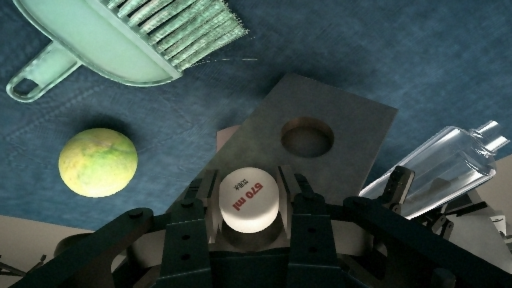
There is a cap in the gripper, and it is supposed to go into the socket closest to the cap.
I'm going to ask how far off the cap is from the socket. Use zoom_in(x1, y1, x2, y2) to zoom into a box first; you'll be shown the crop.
zoom_in(170, 148, 310, 288)
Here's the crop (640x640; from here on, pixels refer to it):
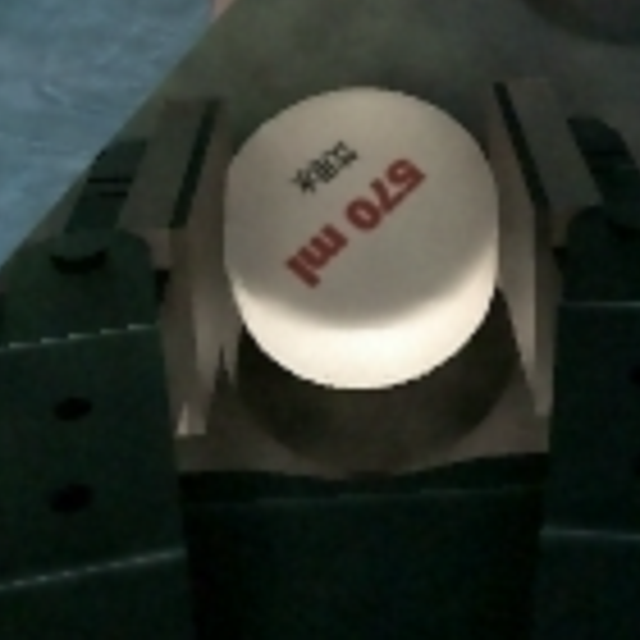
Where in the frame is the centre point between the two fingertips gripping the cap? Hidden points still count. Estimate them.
(361, 185)
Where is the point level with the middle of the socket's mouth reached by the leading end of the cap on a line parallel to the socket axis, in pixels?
(366, 276)
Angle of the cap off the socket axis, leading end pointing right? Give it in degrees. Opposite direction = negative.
0
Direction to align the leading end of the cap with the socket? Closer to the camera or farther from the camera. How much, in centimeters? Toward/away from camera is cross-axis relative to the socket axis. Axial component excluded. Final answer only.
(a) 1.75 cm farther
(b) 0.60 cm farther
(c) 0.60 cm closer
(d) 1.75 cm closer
c
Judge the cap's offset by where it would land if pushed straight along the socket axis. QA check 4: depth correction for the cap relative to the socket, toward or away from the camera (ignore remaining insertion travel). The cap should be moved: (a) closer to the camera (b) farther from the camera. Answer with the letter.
a
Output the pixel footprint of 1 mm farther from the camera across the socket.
7.7
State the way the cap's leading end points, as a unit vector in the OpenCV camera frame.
[0.05, 0.61, 0.79]
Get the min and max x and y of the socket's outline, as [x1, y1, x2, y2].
[223, 190, 521, 470]
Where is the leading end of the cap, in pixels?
(365, 266)
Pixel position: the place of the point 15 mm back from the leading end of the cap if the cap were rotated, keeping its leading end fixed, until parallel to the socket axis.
(356, 209)
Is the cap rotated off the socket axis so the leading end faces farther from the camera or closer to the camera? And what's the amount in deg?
0 degrees
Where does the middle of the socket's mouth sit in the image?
(371, 321)
